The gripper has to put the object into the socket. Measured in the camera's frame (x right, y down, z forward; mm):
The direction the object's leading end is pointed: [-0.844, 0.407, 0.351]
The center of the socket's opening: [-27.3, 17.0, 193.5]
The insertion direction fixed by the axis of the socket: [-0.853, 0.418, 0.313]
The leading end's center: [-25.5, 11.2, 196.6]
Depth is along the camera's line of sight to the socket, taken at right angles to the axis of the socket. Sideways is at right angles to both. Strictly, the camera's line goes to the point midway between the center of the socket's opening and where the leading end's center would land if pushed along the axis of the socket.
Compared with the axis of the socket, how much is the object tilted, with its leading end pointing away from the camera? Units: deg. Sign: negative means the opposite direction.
2.3

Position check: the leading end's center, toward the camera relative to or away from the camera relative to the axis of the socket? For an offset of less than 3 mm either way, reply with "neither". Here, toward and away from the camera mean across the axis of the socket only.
Away

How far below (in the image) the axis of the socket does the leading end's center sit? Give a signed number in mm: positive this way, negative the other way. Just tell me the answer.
-4
